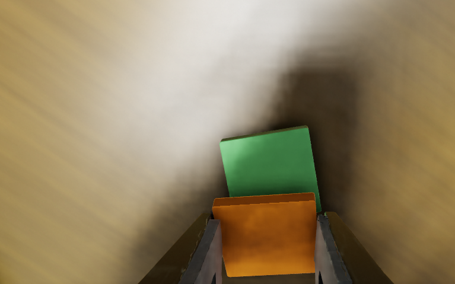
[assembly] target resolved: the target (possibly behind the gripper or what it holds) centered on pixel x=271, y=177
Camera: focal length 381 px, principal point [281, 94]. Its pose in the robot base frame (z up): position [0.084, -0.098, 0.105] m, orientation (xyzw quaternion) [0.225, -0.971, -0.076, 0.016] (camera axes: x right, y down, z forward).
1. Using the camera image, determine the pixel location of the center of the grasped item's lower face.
[269, 231]
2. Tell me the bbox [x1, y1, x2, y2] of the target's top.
[218, 127, 322, 225]
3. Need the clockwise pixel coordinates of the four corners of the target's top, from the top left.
[218, 141], [308, 127], [322, 212], [235, 225]
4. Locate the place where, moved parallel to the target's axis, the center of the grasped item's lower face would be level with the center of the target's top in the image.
[270, 215]
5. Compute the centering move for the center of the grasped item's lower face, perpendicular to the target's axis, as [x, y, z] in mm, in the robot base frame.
[4.7, -10.1, 0.0]
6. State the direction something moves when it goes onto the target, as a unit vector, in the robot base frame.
[0.00, 0.00, -1.00]
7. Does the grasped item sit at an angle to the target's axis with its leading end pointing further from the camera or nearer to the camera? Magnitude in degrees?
Nearer, 18°
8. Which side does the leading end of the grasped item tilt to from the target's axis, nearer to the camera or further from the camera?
Nearer
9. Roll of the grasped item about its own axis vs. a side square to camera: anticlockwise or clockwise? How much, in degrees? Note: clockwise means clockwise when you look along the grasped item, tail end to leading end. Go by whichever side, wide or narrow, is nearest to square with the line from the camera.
Anticlockwise, 8°
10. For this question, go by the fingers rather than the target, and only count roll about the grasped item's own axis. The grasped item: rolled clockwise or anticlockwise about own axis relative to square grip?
Anticlockwise
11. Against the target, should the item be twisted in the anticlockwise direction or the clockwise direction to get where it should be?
anticlockwise
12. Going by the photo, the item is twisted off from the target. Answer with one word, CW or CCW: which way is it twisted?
CW
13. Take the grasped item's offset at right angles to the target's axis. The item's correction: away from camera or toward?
Toward the camera.
